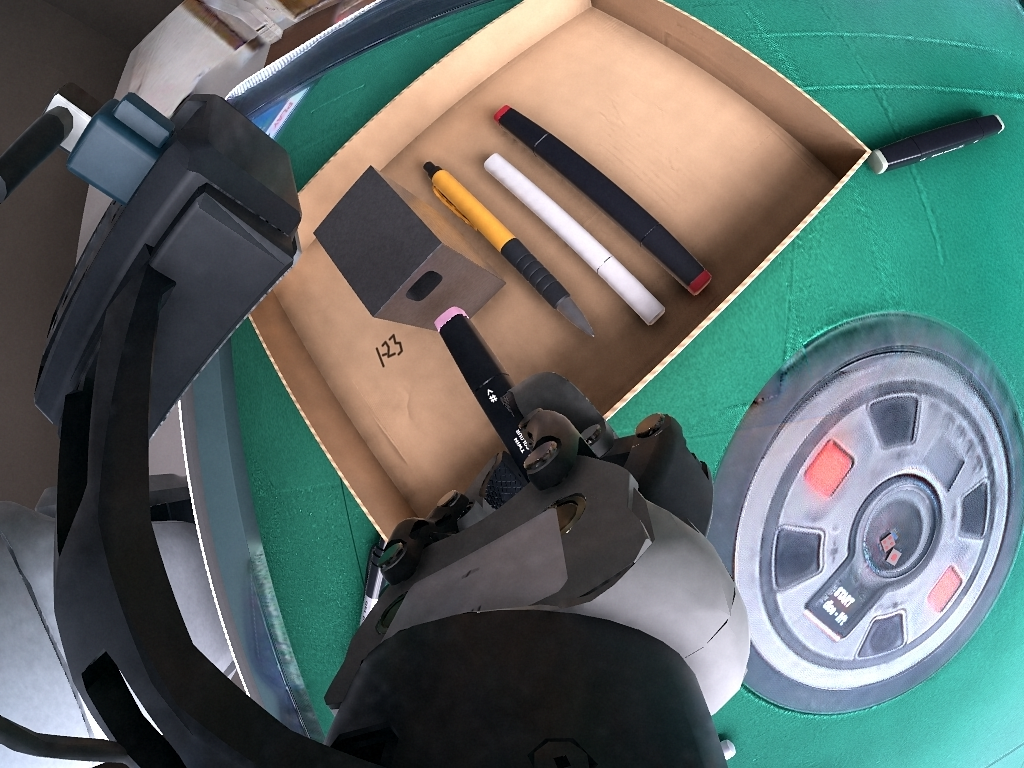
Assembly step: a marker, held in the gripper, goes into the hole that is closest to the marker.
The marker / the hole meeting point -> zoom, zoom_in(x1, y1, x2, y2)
zoom_in(350, 210, 560, 420)
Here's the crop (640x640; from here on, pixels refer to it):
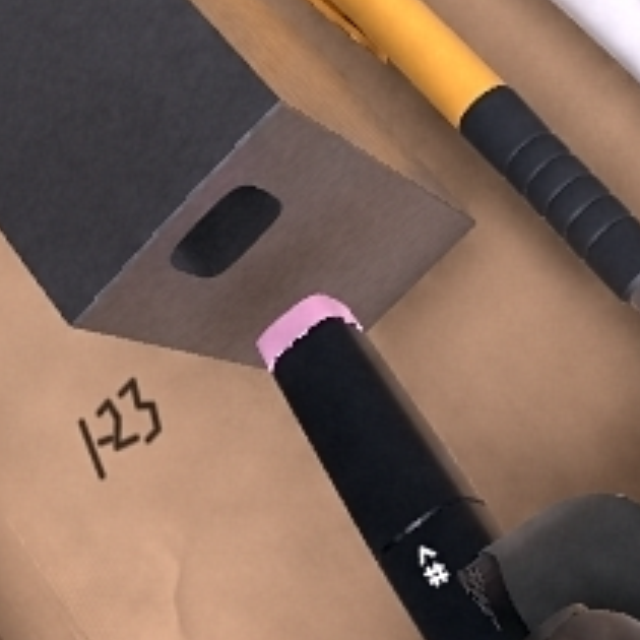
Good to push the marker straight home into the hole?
No. Tilt the marker's back end 7° right and 4° to the far side, pivoting on its leading end. Shift the marker 13.6 mm to the near side. Then push it straight in.
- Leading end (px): (300, 322)
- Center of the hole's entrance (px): (227, 233)
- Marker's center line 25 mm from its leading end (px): (387, 462)
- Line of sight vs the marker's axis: 63°
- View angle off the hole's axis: 62°
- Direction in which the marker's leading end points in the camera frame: [-0.52, -0.81, 0.27]
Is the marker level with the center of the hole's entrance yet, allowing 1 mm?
No
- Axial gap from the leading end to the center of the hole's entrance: 11.4 mm
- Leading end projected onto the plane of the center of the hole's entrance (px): (254, 267)
